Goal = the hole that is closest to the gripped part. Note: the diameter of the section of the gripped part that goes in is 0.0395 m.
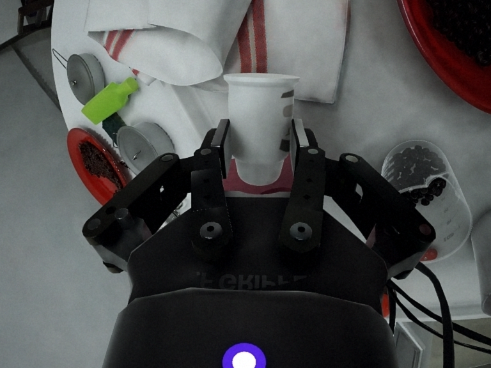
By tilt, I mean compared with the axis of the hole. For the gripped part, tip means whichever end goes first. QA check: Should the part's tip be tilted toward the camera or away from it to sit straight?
The tip should be tilted 4° away from the camera.
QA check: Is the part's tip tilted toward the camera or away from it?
The tip is tilted 4° toward the camera.
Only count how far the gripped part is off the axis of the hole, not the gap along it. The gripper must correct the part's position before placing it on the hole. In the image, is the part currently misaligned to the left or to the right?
To the left
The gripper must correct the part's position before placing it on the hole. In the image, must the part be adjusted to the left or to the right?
To the right
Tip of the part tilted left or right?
Left
